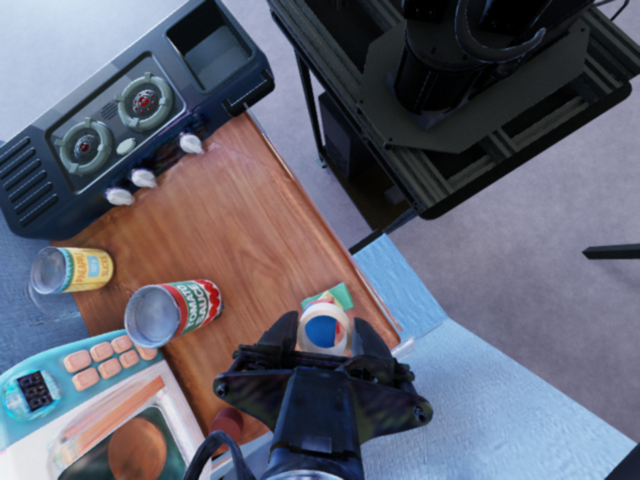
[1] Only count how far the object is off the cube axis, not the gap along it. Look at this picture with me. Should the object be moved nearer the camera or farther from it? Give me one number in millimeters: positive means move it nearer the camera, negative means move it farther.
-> -6.5 mm
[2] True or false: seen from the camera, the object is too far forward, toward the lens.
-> True
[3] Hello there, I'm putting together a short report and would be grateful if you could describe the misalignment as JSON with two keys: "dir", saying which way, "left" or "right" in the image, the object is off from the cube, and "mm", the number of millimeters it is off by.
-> {"dir": "right", "mm": 4.7}
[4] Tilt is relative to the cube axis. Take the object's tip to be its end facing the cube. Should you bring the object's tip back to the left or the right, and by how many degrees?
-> The right, 6.3°
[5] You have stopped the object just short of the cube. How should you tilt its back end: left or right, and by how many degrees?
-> Left, 6.3°
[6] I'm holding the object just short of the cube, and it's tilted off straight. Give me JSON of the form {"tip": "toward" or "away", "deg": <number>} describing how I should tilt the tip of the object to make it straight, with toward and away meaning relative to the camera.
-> {"tip": "away", "deg": 7.2}
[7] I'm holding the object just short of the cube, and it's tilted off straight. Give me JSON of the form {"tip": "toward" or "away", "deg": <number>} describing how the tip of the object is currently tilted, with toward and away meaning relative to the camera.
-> {"tip": "toward", "deg": 7.2}
